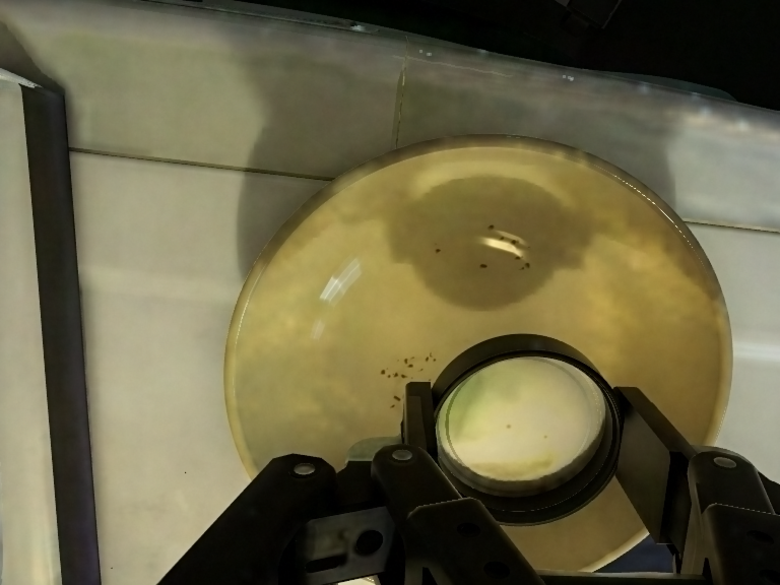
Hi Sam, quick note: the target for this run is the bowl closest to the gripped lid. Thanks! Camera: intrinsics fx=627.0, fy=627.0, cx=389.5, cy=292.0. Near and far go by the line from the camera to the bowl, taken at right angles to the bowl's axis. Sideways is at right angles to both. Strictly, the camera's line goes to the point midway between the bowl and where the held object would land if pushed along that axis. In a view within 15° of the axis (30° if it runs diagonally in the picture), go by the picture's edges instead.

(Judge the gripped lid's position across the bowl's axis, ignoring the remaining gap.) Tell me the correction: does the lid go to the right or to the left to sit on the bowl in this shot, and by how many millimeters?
To the left, 8 millimeters
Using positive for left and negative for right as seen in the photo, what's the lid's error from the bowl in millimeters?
-8 mm
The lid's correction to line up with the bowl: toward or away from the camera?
Toward
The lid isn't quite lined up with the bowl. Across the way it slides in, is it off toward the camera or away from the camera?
away
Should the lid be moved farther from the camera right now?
No
